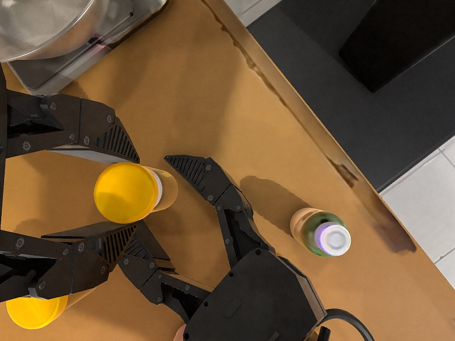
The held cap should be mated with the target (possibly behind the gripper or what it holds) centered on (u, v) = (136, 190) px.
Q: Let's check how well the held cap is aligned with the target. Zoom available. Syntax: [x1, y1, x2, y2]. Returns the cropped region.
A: [80, 140, 180, 240]
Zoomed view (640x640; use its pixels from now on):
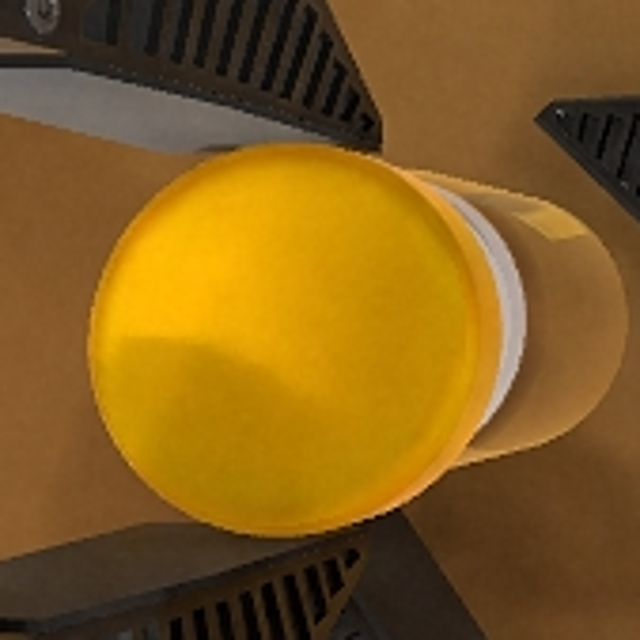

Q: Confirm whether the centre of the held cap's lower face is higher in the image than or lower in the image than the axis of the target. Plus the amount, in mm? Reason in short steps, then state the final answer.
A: Leading end at (319, 337), target at (358, 322)
Gap along the axis ≈ 13.1 mm
Pushed straight on, it lands at (361, 336)
Its miss has a component of 14.0 px toward the bottom of the picture
Scale that way ≈ 7.83 px/mm
Offset = 14.0 / 7.83 = 1.8 mm
Answer: lower, 1.8 mm

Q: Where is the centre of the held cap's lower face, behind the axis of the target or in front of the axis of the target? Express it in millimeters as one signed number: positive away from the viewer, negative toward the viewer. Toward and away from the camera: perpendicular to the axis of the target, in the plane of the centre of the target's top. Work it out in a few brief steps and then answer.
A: Leading end at (319, 337), target at (358, 322)
Gap along the axis ≈ 13.1 mm
Pushed straight on, it lands at (361, 336)
Its miss has a component of 3.1 px toward the viewer
Scale that way ≈ 7.69 px/mm
Offset = 3.1 / 7.69 = 0.4 mm
Answer: -0.4

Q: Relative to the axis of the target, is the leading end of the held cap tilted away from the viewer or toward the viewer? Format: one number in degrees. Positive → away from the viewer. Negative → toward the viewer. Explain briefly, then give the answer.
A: If it were straight, the held cap would be seen about 23° from end-on
It's seen about 21° from end-on
Its rear end leans 23 - 21 = 2° toward the viewer, so its leading end points away from the viewer
Answer: 2
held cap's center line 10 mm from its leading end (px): (286, 337)
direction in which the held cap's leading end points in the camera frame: [0.01, 0.09, 1.00]
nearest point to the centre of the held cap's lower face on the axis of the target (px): (316, 322)
